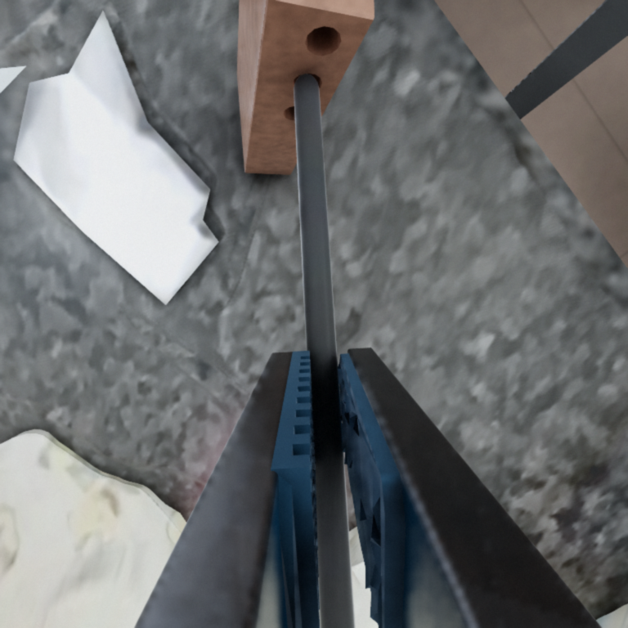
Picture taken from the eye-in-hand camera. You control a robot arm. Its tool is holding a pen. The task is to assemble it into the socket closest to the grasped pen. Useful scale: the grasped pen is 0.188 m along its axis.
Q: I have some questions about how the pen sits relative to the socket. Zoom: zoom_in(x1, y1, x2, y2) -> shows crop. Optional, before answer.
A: zoom_in(190, 30, 370, 210)
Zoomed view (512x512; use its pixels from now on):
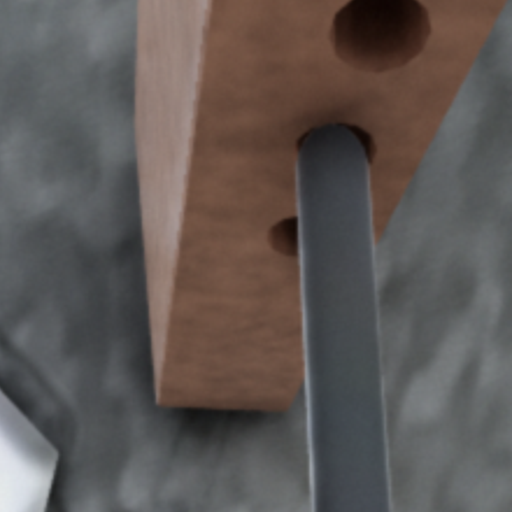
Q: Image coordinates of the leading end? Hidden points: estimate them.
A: (331, 151)
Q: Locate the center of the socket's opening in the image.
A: (334, 152)
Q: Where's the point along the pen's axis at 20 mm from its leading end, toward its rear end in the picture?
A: (340, 320)
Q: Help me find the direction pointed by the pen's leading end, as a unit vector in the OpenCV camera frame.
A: [-0.05, -0.98, 0.18]
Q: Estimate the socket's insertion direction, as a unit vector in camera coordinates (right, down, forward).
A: [-0.06, -0.99, -0.11]
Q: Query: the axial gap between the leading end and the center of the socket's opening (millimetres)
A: 1.6 mm
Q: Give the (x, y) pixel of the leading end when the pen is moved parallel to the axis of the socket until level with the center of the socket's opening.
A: (330, 134)
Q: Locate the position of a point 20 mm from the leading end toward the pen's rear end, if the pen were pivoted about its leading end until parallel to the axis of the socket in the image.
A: (342, 353)
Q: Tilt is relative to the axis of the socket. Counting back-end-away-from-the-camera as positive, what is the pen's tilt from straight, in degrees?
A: -16 degrees
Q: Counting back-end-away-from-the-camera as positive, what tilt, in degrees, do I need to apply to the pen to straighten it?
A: 16 degrees
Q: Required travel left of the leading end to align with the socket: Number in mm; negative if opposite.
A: -0.4
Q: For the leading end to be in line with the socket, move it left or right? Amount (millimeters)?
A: Right, 0.4 mm
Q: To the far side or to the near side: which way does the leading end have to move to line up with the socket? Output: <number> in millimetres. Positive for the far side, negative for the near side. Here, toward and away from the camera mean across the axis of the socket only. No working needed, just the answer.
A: 2.9
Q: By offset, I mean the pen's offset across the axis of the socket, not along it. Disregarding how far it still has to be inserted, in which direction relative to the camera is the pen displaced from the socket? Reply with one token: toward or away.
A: toward
